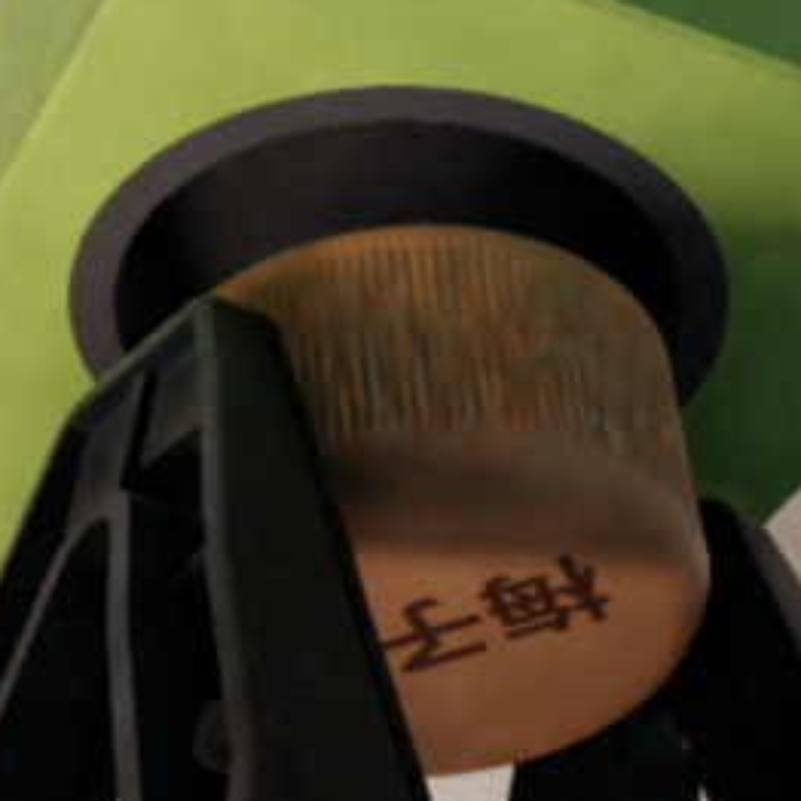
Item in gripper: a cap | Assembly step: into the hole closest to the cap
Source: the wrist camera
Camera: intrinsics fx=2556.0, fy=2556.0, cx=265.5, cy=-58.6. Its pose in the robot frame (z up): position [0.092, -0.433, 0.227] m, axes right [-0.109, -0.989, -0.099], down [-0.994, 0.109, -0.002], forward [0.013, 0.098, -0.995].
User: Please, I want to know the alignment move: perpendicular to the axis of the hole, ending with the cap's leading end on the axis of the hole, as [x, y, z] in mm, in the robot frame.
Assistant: [0.5, 0.3, 0.4]
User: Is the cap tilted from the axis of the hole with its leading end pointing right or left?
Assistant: Left
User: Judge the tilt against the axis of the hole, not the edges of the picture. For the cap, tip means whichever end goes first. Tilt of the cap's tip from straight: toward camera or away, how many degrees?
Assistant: Away, 2°
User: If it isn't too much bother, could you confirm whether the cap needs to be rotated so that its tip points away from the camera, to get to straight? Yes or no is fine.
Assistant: No
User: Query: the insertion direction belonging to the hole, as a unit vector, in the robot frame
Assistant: [0.67, -0.03, -0.74]
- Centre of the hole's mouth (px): [396, 317]
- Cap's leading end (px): [404, 406]
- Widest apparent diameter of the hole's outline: 568 px
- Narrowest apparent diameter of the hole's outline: 365 px
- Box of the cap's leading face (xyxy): [139, 222, 670, 566]
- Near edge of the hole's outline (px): [394, 120]
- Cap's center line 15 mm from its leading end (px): [430, 632]
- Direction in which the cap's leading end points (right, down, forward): [-0.05, -0.65, 0.76]
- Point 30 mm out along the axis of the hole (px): [402, 791]
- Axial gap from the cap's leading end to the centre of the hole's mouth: 5.9 mm
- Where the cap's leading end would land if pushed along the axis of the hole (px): [403, 324]
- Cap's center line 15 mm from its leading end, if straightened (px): [407, 637]
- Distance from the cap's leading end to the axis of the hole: 0.7 mm
